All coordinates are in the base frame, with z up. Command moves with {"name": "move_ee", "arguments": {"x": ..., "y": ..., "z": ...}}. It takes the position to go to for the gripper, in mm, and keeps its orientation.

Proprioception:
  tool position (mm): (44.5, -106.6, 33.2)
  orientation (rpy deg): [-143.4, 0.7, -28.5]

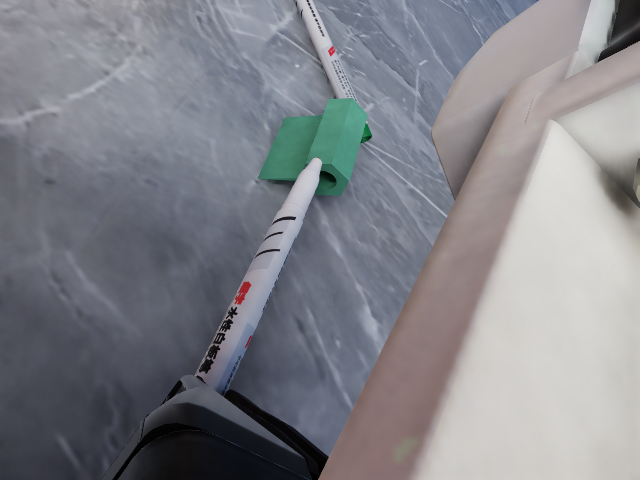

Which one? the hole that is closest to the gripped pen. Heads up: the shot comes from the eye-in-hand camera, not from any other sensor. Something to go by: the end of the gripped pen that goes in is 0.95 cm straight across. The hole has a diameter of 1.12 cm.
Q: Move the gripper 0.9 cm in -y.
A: {"name": "move_ee", "arguments": {"x": 44.5, "y": -115.6, "z": 33.2}}
